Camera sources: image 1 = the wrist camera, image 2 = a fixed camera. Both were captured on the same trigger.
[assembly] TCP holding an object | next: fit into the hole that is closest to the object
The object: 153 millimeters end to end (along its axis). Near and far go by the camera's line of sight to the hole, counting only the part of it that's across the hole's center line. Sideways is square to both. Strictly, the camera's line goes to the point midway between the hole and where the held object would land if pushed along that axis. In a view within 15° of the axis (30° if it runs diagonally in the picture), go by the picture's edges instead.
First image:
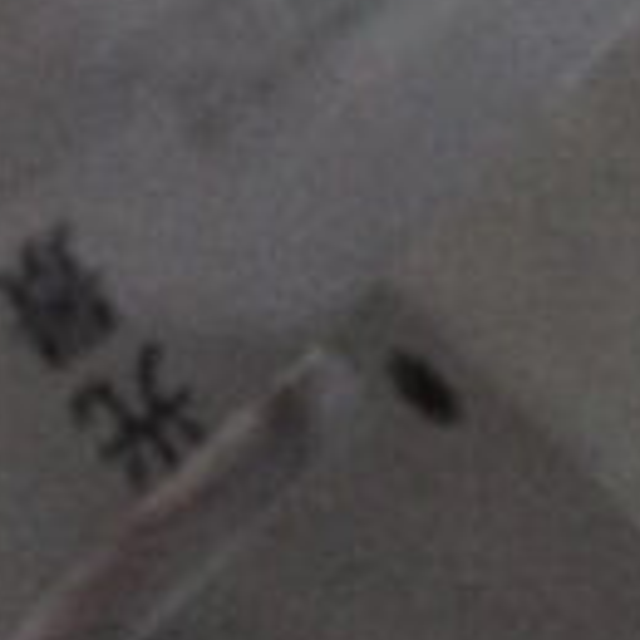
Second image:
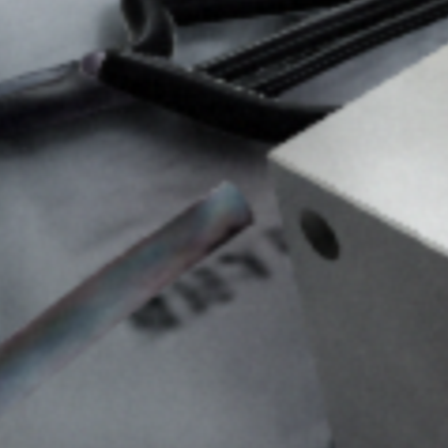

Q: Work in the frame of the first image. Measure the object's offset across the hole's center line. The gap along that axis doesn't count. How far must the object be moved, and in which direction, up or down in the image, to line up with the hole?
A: 3 mm down
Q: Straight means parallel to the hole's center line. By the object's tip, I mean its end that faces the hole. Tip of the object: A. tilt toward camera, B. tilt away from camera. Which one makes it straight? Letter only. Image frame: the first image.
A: B
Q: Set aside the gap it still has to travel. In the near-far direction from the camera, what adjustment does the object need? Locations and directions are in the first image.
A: Move it farther from the camera.
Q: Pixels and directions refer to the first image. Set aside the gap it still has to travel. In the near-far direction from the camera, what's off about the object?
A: It's too near the camera.
